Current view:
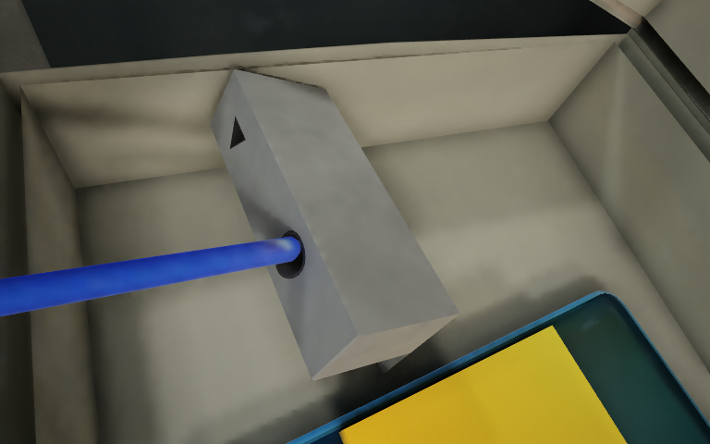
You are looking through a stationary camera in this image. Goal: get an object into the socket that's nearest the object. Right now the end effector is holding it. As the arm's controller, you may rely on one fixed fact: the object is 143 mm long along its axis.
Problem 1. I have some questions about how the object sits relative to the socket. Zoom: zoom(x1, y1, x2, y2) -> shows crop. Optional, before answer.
zoom(160, 160, 320, 320)
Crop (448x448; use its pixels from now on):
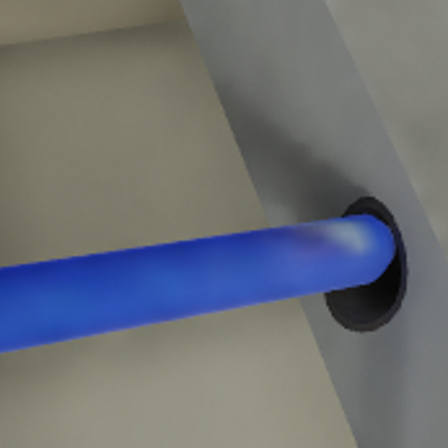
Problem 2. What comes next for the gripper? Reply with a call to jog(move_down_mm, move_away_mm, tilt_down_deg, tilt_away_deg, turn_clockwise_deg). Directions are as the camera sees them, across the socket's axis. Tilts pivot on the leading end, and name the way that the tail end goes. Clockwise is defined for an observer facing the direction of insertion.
jog(2.0, 3.7, -5, 1, 0)
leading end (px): (382, 247)
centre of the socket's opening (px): (362, 270)
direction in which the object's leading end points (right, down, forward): [0.73, -0.10, 0.67]
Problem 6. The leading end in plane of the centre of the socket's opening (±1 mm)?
yes
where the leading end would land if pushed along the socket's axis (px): (383, 247)
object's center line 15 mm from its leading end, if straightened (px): (229, 256)
